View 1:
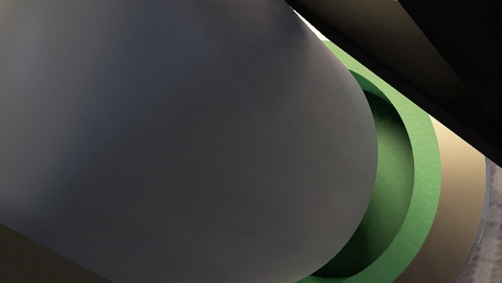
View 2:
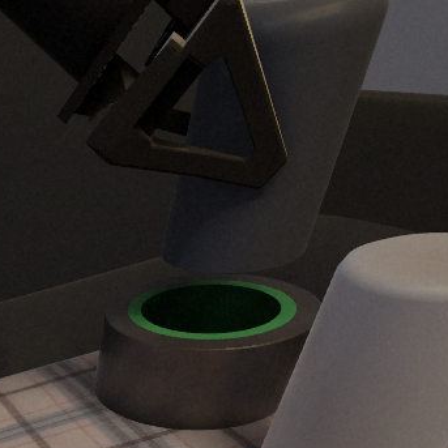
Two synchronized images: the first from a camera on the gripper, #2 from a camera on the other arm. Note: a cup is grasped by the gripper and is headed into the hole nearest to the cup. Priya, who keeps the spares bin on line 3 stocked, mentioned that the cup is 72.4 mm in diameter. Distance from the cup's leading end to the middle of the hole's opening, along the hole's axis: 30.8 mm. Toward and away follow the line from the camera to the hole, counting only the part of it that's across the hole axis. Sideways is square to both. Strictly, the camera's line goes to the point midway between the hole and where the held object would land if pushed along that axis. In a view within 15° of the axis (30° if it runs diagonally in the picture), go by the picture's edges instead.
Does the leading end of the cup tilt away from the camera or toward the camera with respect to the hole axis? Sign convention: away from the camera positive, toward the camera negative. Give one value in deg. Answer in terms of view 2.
1
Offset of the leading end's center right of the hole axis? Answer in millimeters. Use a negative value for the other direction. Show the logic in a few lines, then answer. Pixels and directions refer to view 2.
Leading end at (230, 250), hole at (208, 307)
Gap along the axis ≈ 30.8 mm
Pushed straight in, it lands at (214, 306)
Its miss has a component of 5.7 px right
Scale that way ≈ 1.86 px/mm
Offset = 5.7 / 1.86 = 3.1 mm
Answer: 3.1
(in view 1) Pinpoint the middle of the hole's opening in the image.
(296, 171)
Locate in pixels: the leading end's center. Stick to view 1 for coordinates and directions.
(247, 156)
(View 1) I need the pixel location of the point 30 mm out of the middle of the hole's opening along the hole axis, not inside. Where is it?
(258, 161)
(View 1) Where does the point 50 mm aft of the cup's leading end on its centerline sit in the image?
(135, 121)
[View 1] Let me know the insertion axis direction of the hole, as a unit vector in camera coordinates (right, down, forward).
[0.43, 0.15, 0.89]
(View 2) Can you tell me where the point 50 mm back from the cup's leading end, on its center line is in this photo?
(260, 141)
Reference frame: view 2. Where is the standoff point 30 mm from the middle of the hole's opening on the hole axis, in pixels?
(223, 252)
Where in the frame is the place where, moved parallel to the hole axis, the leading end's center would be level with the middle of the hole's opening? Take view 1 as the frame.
(287, 167)
